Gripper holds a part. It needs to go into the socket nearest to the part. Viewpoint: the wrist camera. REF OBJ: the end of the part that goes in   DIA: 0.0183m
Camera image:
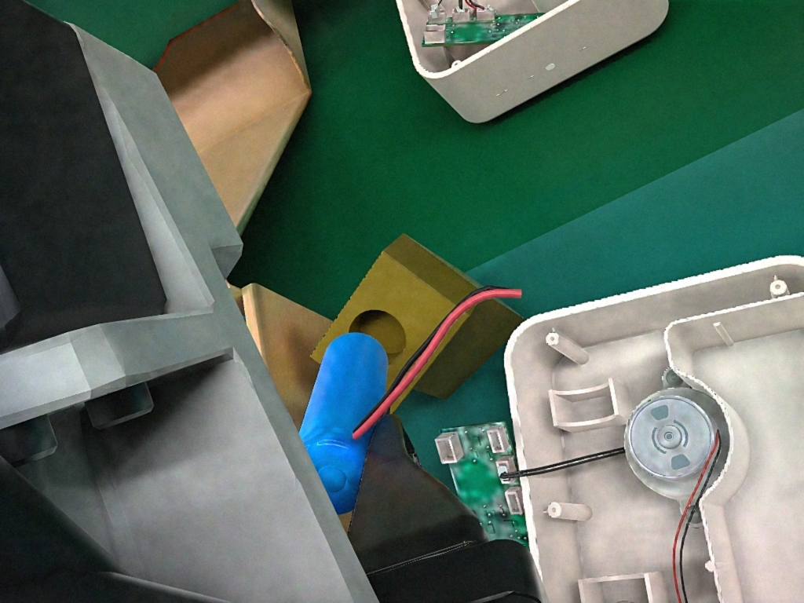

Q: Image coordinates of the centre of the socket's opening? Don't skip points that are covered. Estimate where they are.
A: (377, 338)
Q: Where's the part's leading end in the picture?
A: (356, 361)
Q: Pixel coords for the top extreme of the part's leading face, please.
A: (355, 331)
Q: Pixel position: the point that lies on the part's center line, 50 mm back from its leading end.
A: (338, 444)
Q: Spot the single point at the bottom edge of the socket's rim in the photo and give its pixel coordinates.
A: (377, 366)
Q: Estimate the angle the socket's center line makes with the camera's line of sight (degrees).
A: 27 deg
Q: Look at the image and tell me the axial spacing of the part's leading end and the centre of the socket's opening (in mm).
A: 29 mm
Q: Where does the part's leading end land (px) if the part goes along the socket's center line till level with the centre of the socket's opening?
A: (384, 327)
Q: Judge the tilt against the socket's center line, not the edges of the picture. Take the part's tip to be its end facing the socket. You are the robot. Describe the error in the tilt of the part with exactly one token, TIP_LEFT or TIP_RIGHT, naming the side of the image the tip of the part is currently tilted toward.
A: TIP_LEFT
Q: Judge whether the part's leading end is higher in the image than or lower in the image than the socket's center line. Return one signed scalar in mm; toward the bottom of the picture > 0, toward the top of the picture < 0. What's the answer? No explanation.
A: -4
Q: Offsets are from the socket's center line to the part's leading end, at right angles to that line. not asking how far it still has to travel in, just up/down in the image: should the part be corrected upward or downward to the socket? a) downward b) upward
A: a
